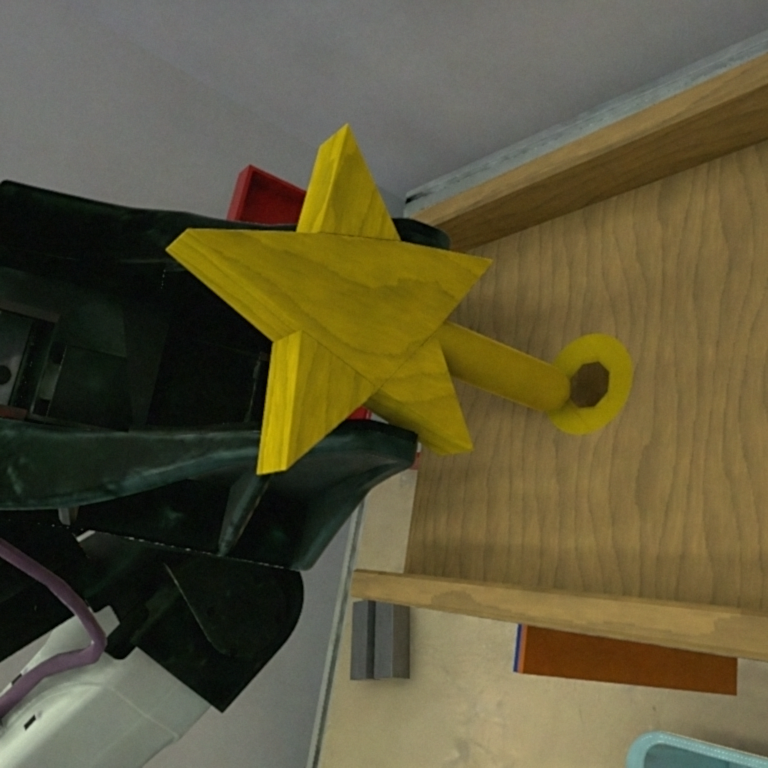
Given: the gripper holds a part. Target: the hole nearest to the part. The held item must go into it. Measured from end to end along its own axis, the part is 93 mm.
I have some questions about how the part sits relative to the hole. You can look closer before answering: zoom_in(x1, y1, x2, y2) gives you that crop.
zoom_in(430, 270, 630, 470)
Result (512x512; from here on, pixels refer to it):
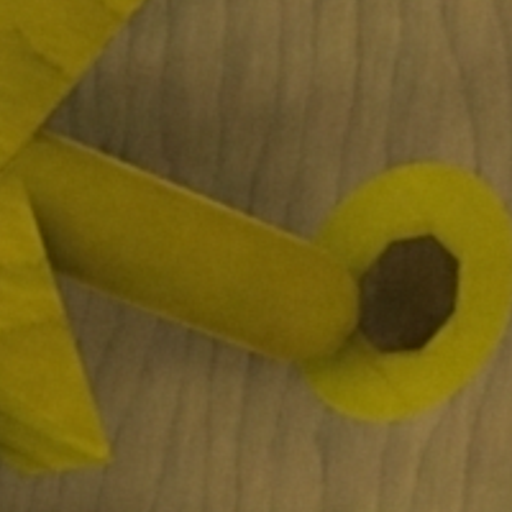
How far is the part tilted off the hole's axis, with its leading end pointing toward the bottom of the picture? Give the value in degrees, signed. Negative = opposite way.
-2
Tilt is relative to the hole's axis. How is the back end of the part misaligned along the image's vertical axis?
Tilted down
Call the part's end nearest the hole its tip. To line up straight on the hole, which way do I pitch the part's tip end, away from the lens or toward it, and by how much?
Away from the lens, 4°
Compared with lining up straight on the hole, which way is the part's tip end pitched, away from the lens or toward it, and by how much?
Toward the lens, 4°
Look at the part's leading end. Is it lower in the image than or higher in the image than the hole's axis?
lower
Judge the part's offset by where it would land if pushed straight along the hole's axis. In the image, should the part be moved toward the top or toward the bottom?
Top
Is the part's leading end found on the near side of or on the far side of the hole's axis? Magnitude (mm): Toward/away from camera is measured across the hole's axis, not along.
far side, 4.3 mm
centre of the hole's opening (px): (398, 290)
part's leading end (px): (326, 314)
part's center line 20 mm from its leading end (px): (165, 249)
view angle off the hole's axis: 41°
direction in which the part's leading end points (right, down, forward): [0.81, 0.28, 0.52]
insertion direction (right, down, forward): [0.76, 0.29, 0.58]
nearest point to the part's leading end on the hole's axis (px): (383, 283)
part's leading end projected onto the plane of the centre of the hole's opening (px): (341, 321)
